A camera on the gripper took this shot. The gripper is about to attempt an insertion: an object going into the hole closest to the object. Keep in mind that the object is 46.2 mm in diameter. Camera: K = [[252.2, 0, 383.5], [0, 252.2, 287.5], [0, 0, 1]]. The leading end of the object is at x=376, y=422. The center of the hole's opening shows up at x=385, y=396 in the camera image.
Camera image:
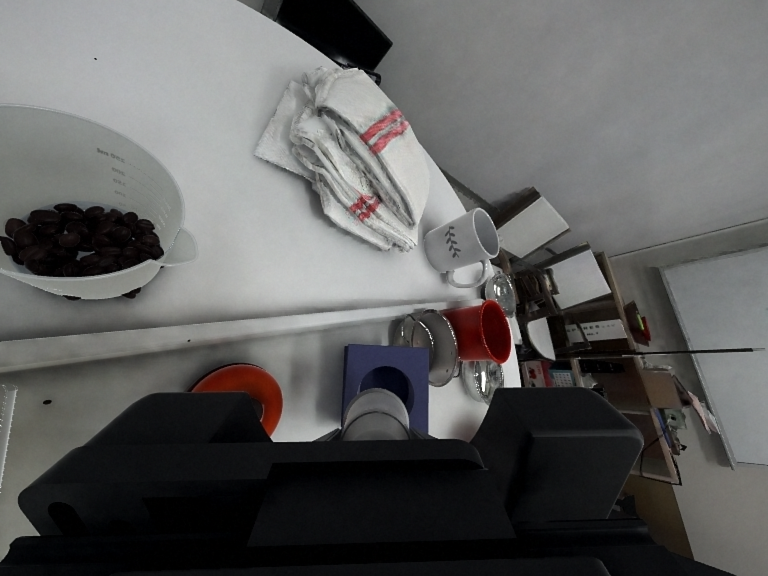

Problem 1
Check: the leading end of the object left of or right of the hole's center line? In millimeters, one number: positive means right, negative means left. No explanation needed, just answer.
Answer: -9

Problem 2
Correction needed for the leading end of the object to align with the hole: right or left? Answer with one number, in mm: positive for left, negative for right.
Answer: -9

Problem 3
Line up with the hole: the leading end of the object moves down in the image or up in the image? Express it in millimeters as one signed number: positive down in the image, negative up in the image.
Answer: -11

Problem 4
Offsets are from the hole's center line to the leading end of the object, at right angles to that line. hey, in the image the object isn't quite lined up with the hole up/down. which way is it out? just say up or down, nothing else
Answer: down

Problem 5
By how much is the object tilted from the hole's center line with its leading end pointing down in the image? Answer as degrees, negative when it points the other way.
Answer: -0.9

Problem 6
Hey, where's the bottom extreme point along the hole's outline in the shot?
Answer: x=385, y=427

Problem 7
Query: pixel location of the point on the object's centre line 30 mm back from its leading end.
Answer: x=375, y=437

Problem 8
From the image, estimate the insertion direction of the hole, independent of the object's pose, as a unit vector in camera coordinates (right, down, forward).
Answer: [-0.03, 0.25, 0.97]

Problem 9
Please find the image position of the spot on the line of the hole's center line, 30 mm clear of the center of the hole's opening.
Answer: x=387, y=402

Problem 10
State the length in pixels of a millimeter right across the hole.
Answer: 1.1

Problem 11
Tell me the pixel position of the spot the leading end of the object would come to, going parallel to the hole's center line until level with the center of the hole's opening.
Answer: x=375, y=409

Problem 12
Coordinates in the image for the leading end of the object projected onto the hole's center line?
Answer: x=388, y=405
